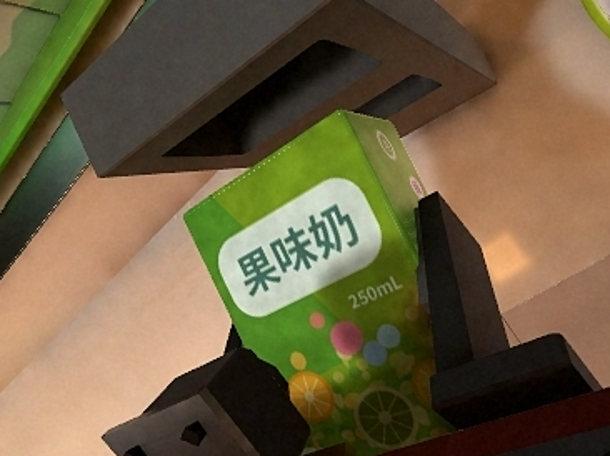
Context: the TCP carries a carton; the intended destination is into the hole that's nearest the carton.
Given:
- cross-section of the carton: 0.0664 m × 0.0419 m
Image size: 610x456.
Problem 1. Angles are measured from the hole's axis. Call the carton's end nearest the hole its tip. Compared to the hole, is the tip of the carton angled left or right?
Left.

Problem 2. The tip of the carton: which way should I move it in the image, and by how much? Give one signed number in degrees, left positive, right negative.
-2°

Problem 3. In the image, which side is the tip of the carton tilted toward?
Left

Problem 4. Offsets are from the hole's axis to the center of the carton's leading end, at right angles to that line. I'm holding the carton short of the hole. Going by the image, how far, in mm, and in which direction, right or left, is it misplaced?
3 mm, left

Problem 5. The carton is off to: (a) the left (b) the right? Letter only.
a

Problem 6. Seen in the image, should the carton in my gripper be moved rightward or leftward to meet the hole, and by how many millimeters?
Rightward, 3 mm

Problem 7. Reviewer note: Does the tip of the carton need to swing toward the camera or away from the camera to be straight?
The tip needs to swing 2° toward the camera.

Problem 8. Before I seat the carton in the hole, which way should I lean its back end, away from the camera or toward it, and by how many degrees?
Away from the camera, by 2 degrees.

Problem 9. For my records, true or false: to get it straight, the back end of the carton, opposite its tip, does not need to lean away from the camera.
False

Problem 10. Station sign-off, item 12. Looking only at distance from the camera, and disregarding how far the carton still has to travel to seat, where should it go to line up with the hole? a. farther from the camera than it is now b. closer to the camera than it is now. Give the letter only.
b

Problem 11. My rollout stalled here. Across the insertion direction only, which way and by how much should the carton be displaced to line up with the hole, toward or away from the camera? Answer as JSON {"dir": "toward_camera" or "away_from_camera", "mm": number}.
{"dir": "toward_camera", "mm": 4}
